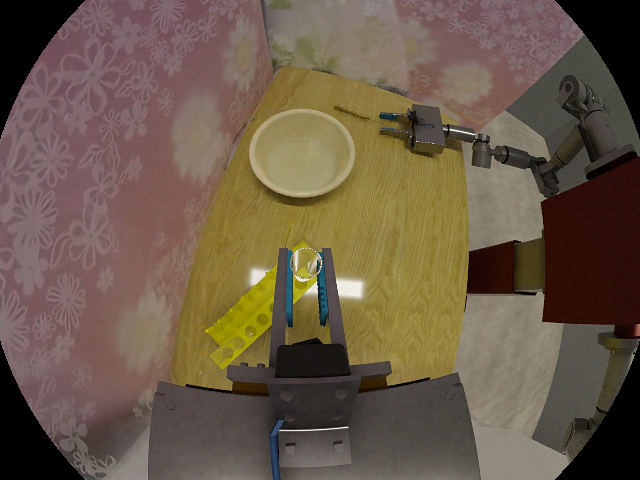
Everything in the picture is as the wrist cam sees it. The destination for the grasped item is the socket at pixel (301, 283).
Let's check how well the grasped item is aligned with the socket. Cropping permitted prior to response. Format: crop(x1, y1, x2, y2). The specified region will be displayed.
crop(250, 230, 350, 330)
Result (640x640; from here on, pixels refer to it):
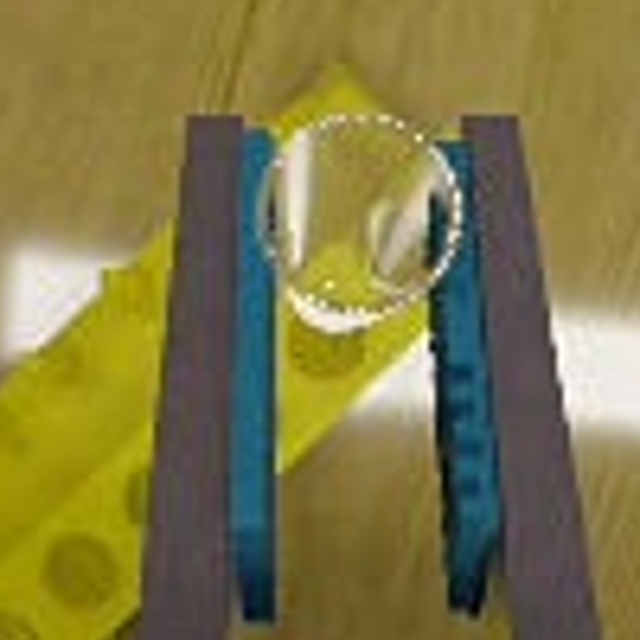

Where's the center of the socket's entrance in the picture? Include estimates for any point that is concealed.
(326, 340)

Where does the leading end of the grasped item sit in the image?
(335, 287)

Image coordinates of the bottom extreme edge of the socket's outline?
(326, 380)

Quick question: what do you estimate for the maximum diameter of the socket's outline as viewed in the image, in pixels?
80 px

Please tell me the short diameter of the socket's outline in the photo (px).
78 px

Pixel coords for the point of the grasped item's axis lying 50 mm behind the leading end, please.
(338, 276)

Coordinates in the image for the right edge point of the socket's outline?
(366, 341)

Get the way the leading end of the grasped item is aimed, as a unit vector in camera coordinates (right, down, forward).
[-0.09, 0.19, 0.98]

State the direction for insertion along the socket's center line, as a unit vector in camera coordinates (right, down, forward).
[-0.09, 0.18, 0.98]

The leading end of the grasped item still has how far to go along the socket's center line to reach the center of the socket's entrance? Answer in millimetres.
Unclear from nearly end-on: about 86 to 128 mm. A look from the side would settle it.

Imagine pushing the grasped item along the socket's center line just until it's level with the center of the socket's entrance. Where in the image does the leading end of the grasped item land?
(329, 299)

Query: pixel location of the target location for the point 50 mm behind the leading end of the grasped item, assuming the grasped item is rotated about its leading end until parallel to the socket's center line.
(340, 277)

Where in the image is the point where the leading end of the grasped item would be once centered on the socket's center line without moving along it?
(332, 341)

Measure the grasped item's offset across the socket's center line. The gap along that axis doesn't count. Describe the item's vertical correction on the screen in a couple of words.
Move it down
